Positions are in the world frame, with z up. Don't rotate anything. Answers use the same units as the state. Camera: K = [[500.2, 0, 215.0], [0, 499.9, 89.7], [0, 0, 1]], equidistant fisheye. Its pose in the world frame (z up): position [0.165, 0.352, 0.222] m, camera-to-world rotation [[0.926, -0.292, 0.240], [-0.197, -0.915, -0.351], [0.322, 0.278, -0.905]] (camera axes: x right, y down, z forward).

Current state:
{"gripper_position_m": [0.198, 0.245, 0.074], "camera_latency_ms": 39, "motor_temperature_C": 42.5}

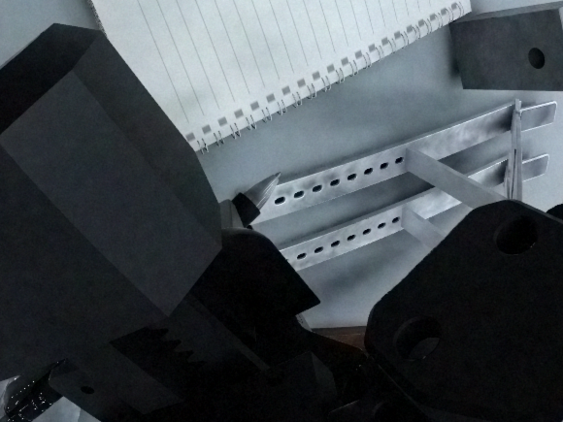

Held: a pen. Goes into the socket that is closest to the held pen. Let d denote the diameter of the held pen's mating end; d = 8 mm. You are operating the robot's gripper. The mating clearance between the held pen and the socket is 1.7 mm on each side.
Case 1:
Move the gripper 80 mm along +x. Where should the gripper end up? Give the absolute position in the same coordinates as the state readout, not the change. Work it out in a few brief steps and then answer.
Now at [0.198, 0.245, 0.074]
Move by [0.080, 0.000, 0.000]
x: 0.198 + 0.080 = 0.278
y: 0.245 + 0.000 = 0.245
z: 0.074 + 0.000 = 0.074
Final answer: [0.278, 0.245, 0.074]

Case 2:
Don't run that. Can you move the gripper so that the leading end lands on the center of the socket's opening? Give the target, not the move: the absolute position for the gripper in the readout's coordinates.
[0.352, 0.247, 0.073]
